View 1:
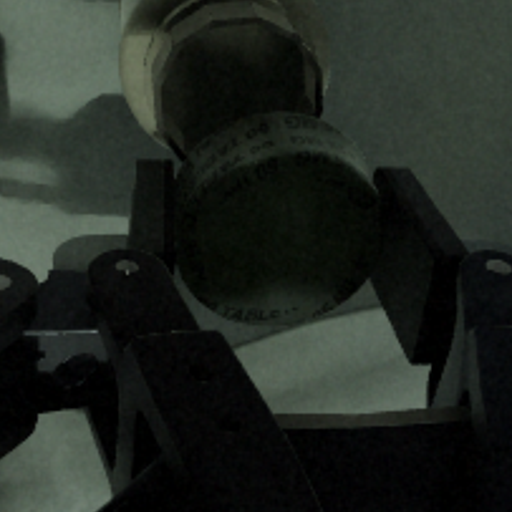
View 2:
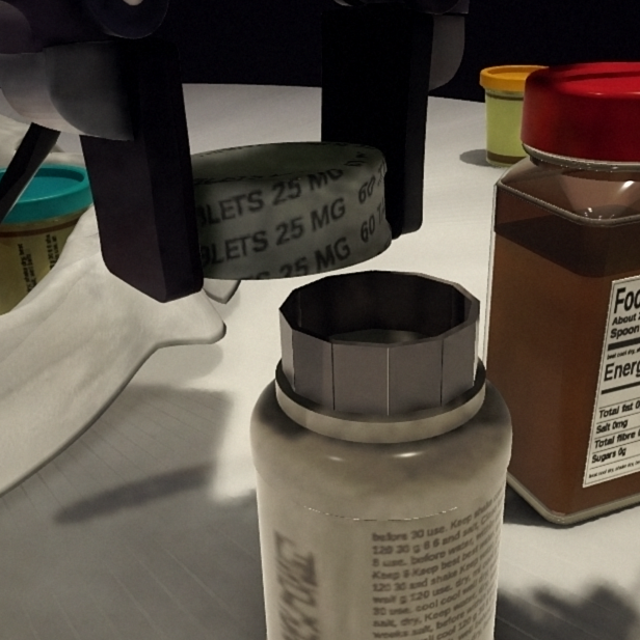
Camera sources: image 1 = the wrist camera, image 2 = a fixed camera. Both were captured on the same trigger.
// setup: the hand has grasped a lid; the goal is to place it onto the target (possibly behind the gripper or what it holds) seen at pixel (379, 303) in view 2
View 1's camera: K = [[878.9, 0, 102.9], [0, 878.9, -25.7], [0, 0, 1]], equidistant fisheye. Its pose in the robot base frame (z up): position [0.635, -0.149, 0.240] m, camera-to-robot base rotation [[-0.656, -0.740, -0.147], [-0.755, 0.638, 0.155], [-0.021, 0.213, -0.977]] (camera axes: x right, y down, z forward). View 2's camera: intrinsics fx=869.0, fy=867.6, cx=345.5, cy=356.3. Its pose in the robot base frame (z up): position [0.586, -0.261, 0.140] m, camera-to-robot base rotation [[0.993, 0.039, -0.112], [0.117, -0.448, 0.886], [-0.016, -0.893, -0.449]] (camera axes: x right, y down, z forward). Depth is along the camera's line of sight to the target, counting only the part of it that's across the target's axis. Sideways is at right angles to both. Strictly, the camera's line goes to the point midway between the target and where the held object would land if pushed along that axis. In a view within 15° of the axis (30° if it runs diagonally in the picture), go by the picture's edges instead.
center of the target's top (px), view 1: (239, 100)
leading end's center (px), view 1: (271, 202)
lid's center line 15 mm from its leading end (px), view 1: (282, 247)
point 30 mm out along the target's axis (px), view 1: (262, 165)
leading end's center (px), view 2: (278, 246)
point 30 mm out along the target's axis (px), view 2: (380, 122)
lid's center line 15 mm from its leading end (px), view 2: (270, 159)
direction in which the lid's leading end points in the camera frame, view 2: [0.06, 0.92, 0.38]
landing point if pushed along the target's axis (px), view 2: (280, 284)
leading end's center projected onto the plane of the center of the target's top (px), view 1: (266, 186)
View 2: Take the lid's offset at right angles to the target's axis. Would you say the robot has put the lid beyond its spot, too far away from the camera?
Yes
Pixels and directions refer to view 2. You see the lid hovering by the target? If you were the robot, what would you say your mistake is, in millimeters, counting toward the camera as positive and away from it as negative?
-10.0 mm
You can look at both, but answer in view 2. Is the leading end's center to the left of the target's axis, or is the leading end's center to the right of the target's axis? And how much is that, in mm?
left, 17.0 mm
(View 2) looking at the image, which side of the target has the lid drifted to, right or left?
left
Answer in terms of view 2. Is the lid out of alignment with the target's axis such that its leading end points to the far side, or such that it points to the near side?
near side
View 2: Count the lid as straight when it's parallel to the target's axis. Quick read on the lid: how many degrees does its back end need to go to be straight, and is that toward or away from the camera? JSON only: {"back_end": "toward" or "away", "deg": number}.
{"back_end": "toward", "deg": 5}
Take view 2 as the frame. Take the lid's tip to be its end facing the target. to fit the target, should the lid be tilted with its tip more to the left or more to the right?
left
